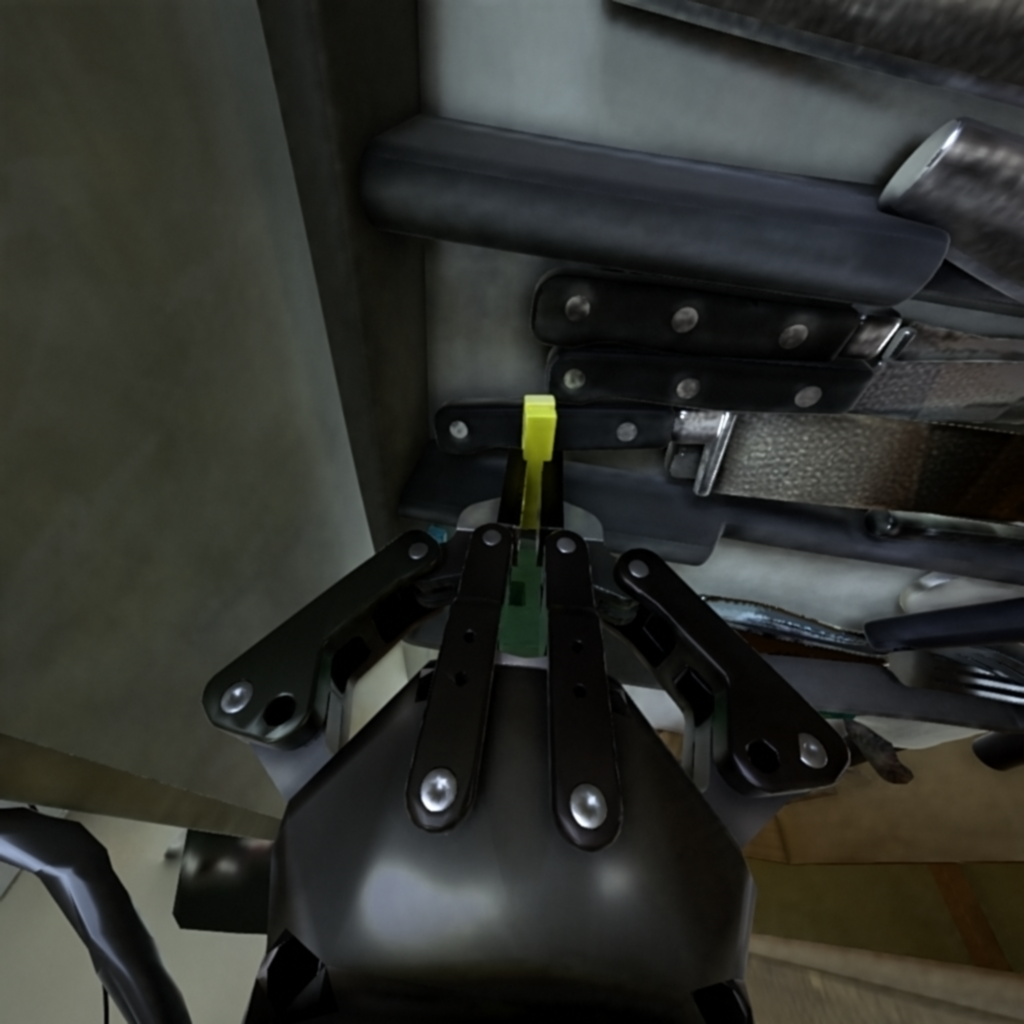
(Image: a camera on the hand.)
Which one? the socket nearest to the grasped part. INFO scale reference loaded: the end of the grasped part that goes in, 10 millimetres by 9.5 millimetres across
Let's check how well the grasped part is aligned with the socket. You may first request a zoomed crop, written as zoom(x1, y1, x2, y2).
zoom(420, 400, 670, 650)
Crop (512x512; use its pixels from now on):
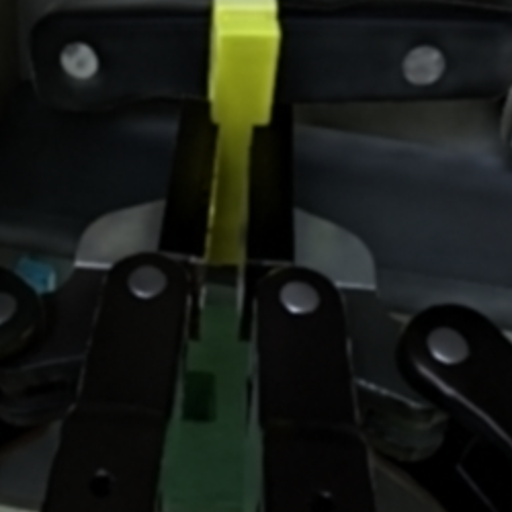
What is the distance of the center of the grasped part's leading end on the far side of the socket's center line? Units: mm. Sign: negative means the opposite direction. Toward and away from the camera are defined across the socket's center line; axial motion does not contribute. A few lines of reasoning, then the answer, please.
Leading end at x=227, y=246, socket at x=188, y=394
Gap along the axis ≈ 59.0 mm
Pushed straight in, it lands at x=188, y=395
Its miss has a component of 1.1 px to the near side
Scale that way ≈ 3.34 px/mm
Offset = 1.1 / 3.34 = 0.3 mm
Answer: -0.3
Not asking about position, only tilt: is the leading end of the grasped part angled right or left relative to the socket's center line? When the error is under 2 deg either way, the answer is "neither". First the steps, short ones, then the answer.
Leading end at x=227, y=246
50 mm back along its center line: x=244, y=47
If it were straight, that would be at x=279, y=42
The difference has a component of 32.2 px left
At about 6.27 px/mm, that's 32.2 / 6.27 = 5.1 mm
Its back end leans asin(5.1 / 50) = 6° that way, so its leading end points right
Answer: Right
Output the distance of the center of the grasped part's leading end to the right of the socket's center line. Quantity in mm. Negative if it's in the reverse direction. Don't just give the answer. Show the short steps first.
Leading end at x=227, y=246, socket at x=188, y=394
Gap along the axis ≈ 59.0 mm
Pushed straight in, it lands at x=188, y=395
Its miss has a component of 0.3 px right
Scale that way ≈ 3.86 px/mm
Offset = 0.3 / 3.86 = 0.1 mm
Answer: 0.1
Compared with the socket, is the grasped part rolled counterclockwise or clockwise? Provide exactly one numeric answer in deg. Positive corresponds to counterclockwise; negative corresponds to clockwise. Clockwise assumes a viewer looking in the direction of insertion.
4
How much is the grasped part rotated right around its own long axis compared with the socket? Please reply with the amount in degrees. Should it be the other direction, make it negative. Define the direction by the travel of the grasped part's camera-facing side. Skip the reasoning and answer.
4
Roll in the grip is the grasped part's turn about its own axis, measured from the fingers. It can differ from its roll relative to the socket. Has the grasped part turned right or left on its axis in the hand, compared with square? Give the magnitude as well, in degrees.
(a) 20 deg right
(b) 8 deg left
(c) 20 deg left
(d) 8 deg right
d
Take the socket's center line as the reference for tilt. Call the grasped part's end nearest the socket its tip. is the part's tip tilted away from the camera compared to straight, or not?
yes
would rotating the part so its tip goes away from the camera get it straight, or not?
no
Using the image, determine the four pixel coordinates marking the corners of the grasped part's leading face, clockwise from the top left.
x=202, y=228, x=247, y=227, x=252, y=265, x=205, y=266
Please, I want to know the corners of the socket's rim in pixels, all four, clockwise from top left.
x=162, y=367, x=215, y=372, x=216, y=422, x=159, y=418
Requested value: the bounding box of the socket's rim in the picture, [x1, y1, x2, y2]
[159, 367, 216, 422]
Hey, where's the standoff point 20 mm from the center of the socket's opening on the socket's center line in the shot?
x=199, y=351
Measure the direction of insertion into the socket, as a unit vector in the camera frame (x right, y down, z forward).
[-0.13, 0.67, 0.73]
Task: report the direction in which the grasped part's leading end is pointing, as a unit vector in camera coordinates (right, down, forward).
[-0.02, 0.65, 0.76]
